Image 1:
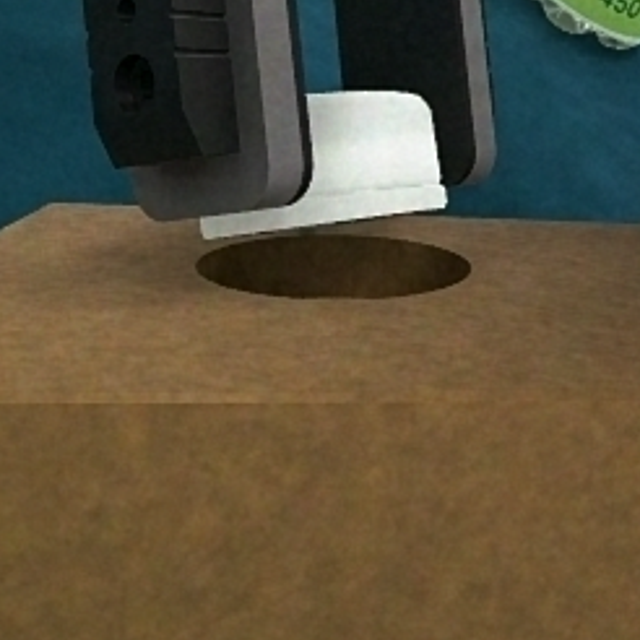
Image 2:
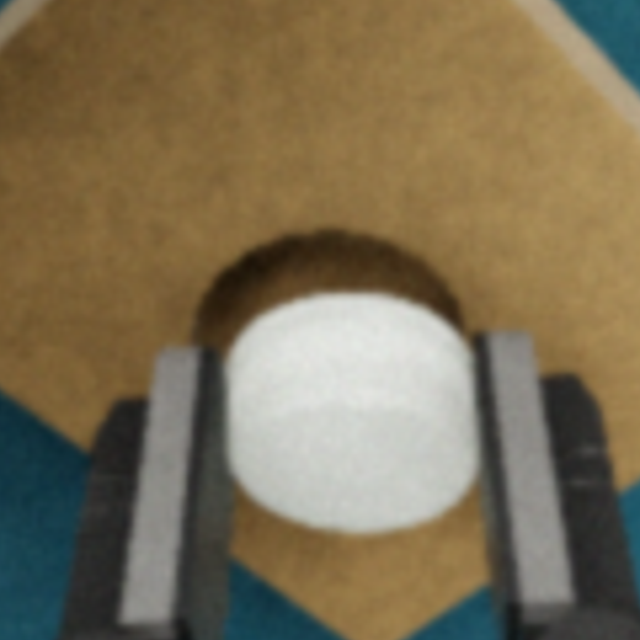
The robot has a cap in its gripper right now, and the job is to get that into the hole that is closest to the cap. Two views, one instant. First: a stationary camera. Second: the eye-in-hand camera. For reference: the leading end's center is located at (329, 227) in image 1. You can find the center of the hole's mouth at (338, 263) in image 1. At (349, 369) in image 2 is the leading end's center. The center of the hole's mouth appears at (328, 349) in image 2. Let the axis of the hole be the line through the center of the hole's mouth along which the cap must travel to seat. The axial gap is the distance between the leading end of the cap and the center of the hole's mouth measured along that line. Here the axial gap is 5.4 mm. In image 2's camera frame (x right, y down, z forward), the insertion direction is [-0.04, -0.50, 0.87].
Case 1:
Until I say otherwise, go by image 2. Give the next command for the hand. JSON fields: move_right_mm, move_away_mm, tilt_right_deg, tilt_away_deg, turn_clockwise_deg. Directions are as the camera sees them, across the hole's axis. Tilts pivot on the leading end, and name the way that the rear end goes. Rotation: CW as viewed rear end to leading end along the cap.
{"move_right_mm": -2.7, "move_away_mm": 0.7, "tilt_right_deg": 1, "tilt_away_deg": -15, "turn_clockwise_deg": 0}
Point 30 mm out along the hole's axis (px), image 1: (352, 41)
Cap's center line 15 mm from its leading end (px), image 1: (316, 114)
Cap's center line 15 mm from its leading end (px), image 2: (351, 470)
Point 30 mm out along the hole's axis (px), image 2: (330, 510)
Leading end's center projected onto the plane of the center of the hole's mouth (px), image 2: (349, 344)
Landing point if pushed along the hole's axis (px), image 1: (327, 267)

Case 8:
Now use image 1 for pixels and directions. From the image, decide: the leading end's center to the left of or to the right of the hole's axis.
Left

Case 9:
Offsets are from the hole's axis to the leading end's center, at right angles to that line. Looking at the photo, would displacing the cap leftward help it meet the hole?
No

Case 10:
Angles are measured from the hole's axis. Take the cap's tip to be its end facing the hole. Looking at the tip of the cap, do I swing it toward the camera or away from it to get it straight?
Away

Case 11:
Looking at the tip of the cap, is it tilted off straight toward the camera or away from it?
Toward
